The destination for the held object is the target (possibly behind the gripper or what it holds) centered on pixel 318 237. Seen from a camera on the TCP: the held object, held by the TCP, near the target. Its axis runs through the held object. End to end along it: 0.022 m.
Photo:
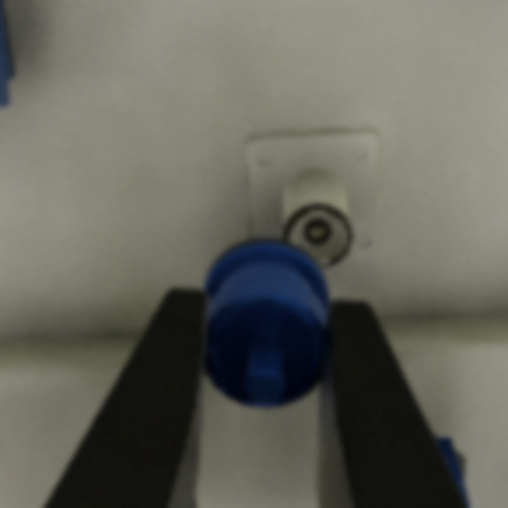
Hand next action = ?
Move the held object 6 mm right and 4 mm closer to the camera. Then guide it straight on.
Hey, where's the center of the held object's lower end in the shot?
(265, 294)
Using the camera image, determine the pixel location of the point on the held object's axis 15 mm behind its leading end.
(265, 354)
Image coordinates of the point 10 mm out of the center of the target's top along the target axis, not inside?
(320, 268)
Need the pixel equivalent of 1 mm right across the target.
8.3
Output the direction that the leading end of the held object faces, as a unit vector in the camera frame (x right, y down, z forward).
[0.01, -0.43, 0.90]
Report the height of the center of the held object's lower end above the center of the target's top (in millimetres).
7
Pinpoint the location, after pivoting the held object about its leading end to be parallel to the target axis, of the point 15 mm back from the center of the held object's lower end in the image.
(263, 351)
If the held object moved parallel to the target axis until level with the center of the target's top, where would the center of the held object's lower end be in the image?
(266, 272)
